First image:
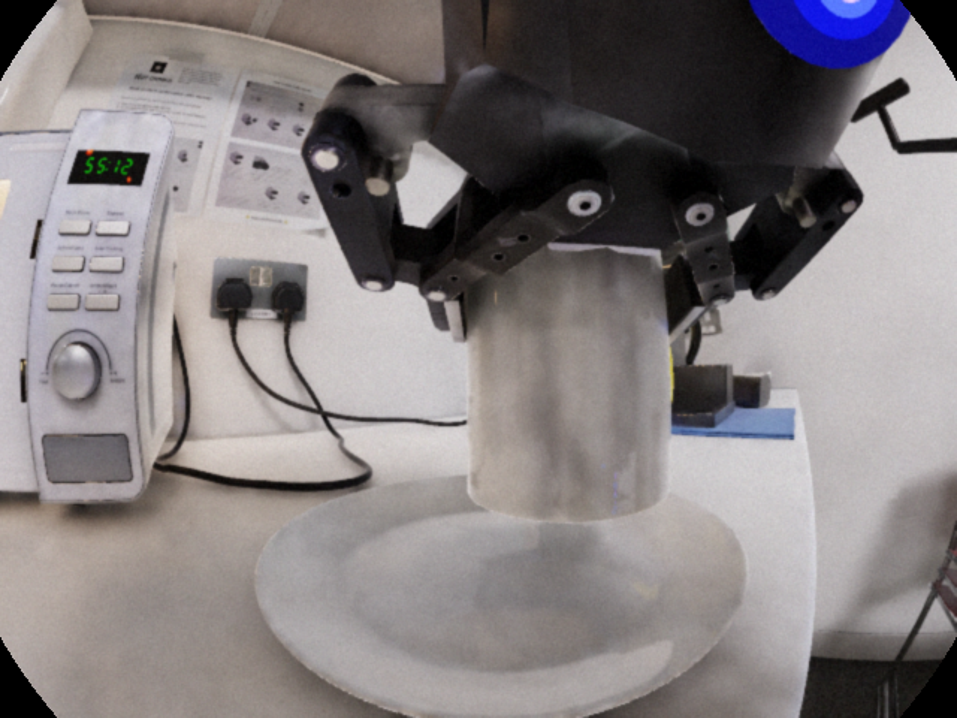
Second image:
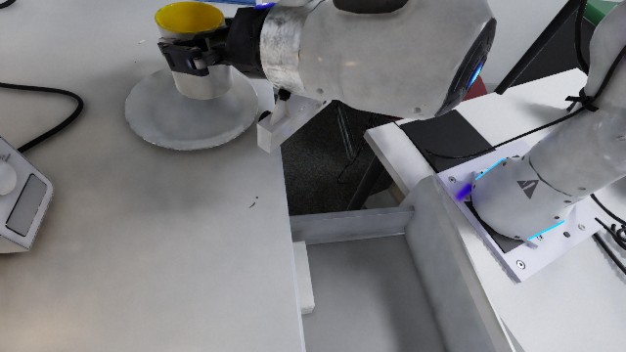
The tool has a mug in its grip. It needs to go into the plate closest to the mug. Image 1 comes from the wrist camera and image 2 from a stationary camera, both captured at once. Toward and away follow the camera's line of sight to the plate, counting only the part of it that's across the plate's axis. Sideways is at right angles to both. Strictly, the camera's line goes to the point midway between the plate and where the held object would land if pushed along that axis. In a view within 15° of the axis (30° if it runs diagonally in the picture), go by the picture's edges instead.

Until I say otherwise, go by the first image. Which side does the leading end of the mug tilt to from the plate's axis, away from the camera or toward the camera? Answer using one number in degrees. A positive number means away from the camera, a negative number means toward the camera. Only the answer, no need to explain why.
-3

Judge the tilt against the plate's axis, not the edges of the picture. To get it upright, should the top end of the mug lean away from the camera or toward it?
toward

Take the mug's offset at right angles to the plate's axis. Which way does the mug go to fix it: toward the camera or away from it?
Toward the camera, 9 mm.

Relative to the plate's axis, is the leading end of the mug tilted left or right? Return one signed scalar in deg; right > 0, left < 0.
0
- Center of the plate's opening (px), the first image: (501, 534)
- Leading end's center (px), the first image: (568, 489)
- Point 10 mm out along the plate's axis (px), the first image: (501, 511)
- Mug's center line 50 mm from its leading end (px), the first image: (568, 366)
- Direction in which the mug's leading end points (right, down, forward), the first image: [0.02, 1.00, -0.07]
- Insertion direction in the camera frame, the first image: [0.03, 1.00, -0.03]
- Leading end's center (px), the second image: (205, 82)
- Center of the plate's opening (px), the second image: (195, 101)
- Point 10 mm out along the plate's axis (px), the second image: (193, 95)
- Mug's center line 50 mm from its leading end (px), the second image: (198, 51)
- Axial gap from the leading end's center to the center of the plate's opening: 16 mm
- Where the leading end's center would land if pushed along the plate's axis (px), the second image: (207, 91)
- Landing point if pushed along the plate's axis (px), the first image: (567, 525)
